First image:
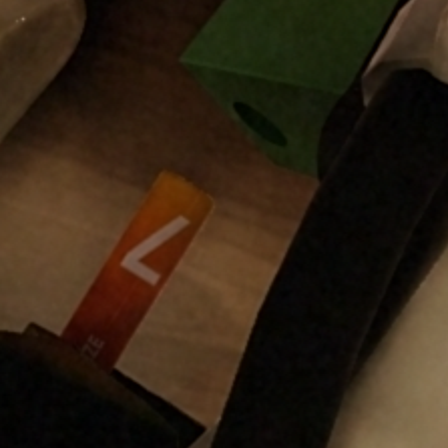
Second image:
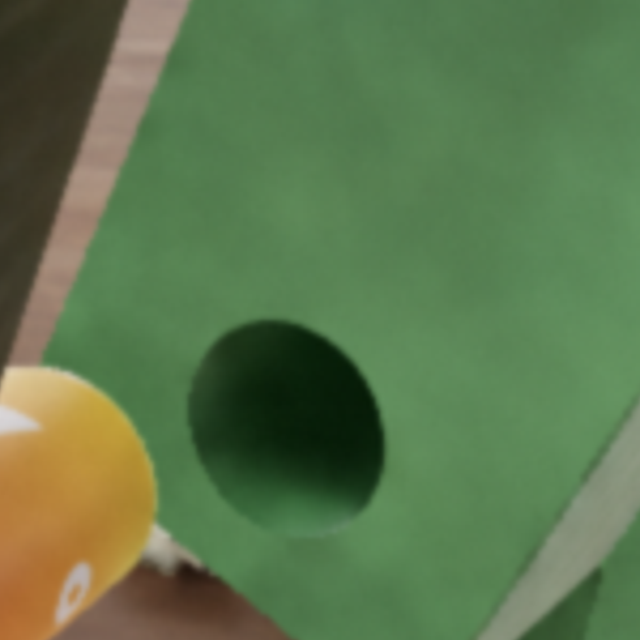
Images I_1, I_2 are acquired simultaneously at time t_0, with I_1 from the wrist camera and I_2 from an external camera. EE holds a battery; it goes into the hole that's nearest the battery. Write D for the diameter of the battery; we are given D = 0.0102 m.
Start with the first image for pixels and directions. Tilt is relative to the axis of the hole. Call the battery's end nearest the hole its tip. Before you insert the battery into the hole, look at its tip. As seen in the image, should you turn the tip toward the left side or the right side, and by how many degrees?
The right side, 6 degrees

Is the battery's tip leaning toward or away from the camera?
It's leaning toward the camera.

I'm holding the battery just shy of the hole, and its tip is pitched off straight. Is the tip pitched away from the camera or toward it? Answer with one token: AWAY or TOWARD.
TOWARD

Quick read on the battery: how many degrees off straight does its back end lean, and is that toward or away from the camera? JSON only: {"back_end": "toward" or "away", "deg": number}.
{"back_end": "away", "deg": 4}

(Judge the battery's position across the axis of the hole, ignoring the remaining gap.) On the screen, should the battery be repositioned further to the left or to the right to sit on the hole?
It should be repositioned further to the right.

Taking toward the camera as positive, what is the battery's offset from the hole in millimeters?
1.7 mm

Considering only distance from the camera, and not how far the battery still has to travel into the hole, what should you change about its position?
Move it farther from the camera

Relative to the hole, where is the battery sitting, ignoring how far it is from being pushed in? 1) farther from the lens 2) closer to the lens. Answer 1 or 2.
2
